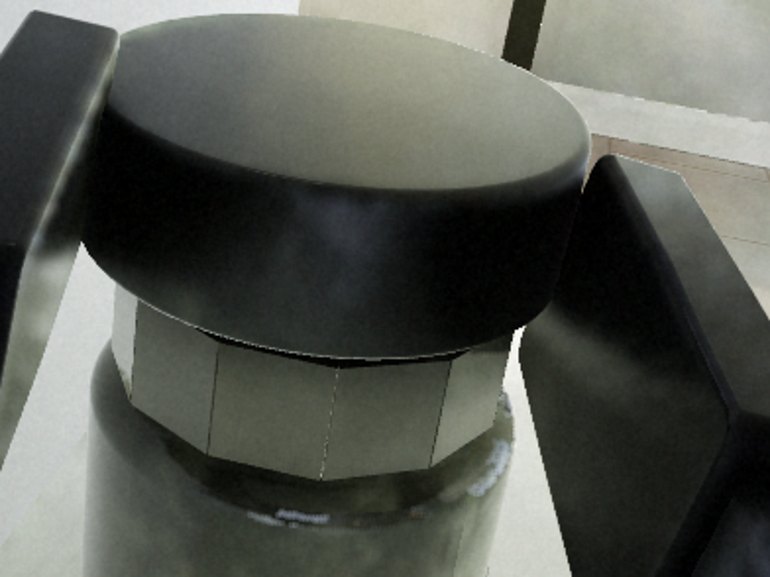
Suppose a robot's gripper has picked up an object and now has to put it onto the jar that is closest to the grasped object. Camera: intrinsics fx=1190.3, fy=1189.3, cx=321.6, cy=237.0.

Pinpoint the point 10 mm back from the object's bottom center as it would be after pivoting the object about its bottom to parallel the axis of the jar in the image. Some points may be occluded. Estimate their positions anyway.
x=333, y=132
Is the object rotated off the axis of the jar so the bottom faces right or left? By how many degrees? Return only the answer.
Right, 0.6 degrees
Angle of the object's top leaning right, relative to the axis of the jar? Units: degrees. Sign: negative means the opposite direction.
-0.6
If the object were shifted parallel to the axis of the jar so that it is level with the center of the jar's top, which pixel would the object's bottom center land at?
x=313, y=268
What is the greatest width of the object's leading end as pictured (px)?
486 px
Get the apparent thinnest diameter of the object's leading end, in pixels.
215 px
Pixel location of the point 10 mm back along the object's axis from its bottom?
x=331, y=132
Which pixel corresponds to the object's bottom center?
x=318, y=233
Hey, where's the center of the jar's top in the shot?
x=322, y=259
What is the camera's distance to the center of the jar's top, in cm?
11.3 cm
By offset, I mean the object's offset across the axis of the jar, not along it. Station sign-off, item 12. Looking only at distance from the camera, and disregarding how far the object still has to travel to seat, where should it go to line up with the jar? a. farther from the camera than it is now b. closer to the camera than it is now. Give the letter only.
a
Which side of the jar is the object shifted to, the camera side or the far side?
The camera side, 2.1 mm.
